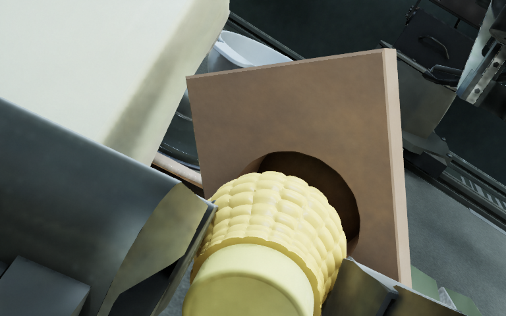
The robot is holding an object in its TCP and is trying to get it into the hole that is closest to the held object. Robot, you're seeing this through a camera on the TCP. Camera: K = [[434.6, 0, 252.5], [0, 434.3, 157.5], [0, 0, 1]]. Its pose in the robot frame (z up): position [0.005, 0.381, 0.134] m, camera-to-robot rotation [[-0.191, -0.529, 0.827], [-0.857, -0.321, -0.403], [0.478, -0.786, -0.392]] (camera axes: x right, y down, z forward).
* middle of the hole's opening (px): (290, 218)
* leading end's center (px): (271, 235)
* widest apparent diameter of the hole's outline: 138 px
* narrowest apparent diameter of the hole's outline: 122 px
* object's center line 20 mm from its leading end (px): (258, 278)
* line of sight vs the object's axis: 31 deg
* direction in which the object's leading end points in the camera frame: [0.19, -0.33, 0.93]
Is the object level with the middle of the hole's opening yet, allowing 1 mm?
no
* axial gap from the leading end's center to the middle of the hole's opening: 14 mm
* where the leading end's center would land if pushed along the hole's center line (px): (287, 217)
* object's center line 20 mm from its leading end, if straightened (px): (242, 268)
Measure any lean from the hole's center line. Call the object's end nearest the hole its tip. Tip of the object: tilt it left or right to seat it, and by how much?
Right by 11°
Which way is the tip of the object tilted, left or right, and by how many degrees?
Left, 11 degrees
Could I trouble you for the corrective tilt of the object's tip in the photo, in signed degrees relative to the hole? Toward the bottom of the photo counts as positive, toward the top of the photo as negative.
+6°
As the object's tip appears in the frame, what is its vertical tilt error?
Tip tilted up
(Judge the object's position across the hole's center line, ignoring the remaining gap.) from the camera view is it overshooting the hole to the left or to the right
to the left
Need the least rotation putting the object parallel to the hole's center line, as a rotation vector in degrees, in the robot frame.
[0, -1, -12]
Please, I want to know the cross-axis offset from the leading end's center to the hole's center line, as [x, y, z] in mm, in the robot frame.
[-0.5, -0.7, 0.6]
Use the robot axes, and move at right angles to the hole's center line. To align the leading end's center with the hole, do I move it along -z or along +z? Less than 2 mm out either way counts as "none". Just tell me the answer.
none
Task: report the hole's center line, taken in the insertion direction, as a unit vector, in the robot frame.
[0.79, -0.61, 0.00]
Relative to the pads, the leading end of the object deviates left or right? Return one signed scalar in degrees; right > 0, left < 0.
+4
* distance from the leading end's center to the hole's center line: 1 mm
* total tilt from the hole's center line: 12 deg
